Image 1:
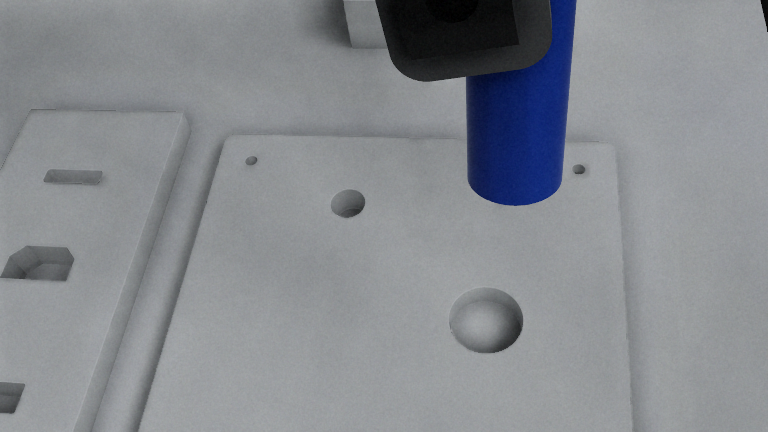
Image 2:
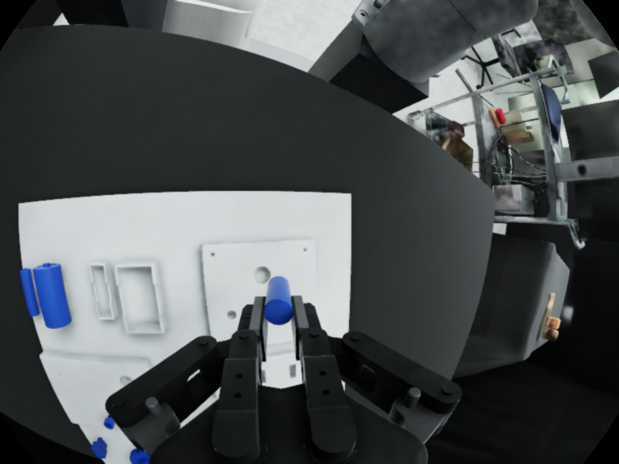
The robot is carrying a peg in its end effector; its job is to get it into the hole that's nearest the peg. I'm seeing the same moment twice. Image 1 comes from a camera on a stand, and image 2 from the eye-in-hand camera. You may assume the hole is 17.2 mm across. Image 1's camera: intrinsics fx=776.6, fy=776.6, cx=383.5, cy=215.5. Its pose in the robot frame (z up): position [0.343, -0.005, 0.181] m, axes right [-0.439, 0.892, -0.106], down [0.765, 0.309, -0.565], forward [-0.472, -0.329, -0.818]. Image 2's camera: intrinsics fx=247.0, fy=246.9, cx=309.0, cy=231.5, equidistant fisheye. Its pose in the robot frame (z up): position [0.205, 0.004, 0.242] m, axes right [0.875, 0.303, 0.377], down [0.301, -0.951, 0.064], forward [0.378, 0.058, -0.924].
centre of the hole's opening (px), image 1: (485, 319)
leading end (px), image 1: (514, 178)
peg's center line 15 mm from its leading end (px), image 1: (516, 104)
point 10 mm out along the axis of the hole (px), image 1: (485, 298)
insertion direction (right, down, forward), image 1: [0.11, 0.57, 0.82]
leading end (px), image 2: (278, 286)
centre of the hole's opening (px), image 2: (261, 275)
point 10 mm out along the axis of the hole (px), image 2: (263, 277)
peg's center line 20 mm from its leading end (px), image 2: (278, 295)
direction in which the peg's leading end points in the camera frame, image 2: [-0.12, -0.08, 0.99]
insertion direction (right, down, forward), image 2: [-0.38, -0.06, 0.92]
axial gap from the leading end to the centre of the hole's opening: 57.0 mm
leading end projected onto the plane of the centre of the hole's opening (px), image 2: (263, 270)
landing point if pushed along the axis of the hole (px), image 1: (506, 325)
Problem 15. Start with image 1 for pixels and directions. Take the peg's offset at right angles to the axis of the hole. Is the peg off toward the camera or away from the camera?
toward the camera
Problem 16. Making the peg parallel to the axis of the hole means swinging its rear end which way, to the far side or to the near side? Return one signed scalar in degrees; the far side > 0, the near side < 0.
-15.3
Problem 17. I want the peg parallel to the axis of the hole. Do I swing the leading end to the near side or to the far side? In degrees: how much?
15.3 degrees to the far side
